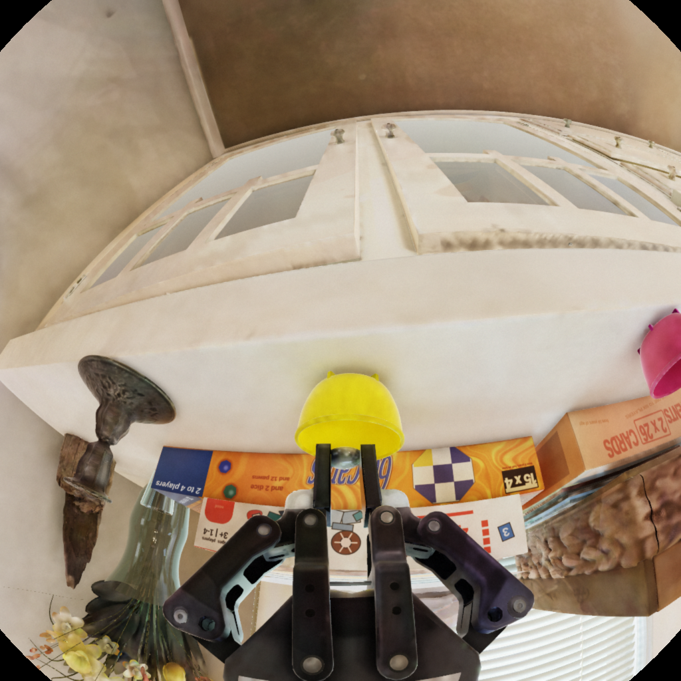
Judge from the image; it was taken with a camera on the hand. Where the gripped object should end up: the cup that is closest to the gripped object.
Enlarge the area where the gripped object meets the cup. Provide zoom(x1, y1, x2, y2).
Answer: zoom(240, 330, 450, 540)
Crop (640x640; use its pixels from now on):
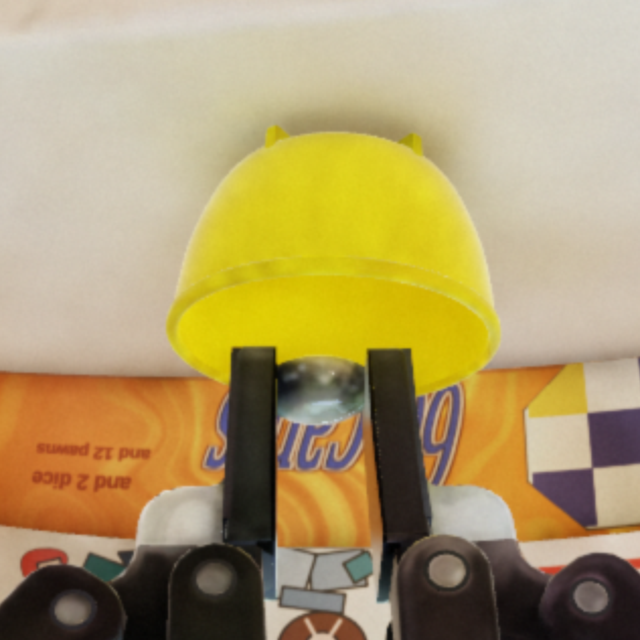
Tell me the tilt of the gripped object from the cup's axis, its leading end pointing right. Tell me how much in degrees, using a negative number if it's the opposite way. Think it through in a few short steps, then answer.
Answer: Leading end at (317, 372)
10 mm back along its center line: (319, 424)
If it were straight, that would be at (315, 426)
The difference has a component of 4.0 px right
At about 6.03 px/mm, that's 4.0 / 6.03 = 0.7 mm
Its rear end leans asin(0.7 / 10) = 4° that way, so its leading end points left
Answer: -4
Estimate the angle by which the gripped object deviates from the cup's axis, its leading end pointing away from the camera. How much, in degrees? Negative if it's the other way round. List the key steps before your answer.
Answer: Leading end at (317, 372)
10 mm back along its center line: (319, 424)
If it were straight, that would be at (315, 426)
The difference has a component of 2.1 px closer to the camera
At about 1.95 px/mm, that's 2.1 / 1.95 = 1.1 mm
Its rear end leans asin(1.1 / 10) = 6° that way, so its leading end points farther from the camera
Answer: 6
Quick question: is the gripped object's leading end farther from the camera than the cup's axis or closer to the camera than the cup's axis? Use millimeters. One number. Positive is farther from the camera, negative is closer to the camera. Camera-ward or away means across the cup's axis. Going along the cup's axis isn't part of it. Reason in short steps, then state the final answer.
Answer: Leading end at (317, 372), cup at (332, 347)
Gap along the axis ≈ 5.0 mm
Pushed straight in, it lands at (319, 346)
Its miss has a component of 0.4 px closer to the camera
Scale that way ≈ 2.31 px/mm
Offset = 0.4 / 2.31 = 0.2 mm
Answer: -0.2
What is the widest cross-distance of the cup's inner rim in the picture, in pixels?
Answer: 311
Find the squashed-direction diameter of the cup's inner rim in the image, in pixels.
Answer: 127
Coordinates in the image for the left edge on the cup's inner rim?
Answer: (178, 339)
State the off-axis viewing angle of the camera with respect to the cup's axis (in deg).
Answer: 66
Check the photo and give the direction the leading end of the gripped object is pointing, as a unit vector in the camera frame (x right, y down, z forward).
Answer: [-0.02, -0.65, 0.76]
